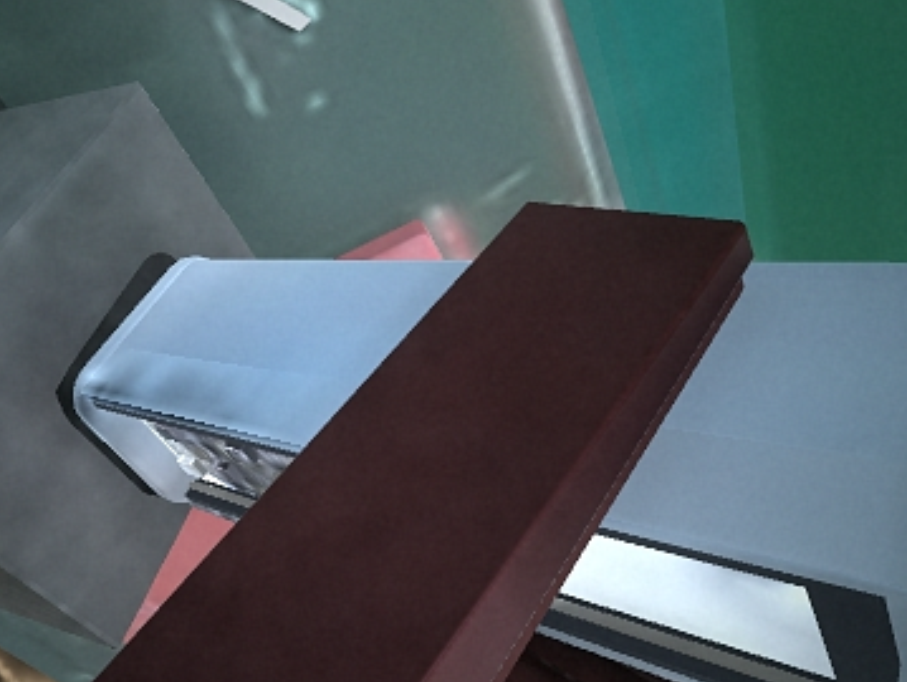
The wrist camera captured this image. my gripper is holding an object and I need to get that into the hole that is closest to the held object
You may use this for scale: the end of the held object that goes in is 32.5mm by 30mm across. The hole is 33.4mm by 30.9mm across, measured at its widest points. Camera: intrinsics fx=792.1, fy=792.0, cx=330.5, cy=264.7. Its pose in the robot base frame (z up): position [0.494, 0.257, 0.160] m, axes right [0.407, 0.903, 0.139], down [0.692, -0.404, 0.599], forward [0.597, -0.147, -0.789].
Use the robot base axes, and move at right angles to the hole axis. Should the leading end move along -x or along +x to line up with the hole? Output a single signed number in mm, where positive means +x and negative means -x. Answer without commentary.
0.0
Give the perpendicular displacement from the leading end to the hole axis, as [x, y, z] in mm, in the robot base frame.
[0.0, 0.3, -0.4]
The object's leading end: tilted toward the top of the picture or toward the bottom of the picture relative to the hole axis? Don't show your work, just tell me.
up
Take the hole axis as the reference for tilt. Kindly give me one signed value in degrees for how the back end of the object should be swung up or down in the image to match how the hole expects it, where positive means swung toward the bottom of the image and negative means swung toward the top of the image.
-3°
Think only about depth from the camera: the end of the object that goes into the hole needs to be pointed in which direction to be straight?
Toward the camera
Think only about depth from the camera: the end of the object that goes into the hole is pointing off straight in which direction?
Away from the camera
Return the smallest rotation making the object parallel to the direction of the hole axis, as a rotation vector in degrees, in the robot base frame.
[-8, 3, -5]
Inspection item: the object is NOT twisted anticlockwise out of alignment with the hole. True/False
True
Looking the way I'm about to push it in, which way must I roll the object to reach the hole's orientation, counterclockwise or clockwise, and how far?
Counterclockwise, 2°.
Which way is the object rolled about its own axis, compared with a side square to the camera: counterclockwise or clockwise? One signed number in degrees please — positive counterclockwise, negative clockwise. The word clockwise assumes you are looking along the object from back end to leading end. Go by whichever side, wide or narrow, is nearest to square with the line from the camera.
-32
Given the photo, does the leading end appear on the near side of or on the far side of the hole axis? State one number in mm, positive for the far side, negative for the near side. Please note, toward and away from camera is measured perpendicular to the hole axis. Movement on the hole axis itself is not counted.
-0.3
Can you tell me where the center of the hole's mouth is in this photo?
(160,372)
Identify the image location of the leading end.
(182,377)
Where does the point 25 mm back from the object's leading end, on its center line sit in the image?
(286,395)
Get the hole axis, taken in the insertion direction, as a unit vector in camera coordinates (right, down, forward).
[-0.84, 0.02, 0.55]
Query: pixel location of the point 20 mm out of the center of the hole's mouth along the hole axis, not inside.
(253,379)
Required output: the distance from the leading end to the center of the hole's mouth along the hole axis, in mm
5.3
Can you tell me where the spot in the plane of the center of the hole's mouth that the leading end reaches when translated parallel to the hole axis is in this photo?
(158,375)
